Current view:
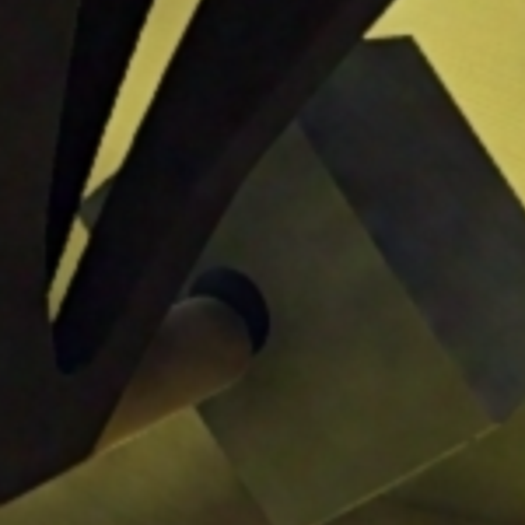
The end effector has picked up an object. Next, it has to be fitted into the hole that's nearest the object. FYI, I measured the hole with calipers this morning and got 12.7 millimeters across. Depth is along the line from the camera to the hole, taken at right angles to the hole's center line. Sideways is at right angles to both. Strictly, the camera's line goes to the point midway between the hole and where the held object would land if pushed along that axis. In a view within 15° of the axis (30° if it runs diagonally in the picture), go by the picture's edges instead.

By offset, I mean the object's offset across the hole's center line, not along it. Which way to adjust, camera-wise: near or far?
Near.
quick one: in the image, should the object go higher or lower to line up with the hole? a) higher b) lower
a
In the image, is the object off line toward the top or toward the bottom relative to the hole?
Toward the bottom
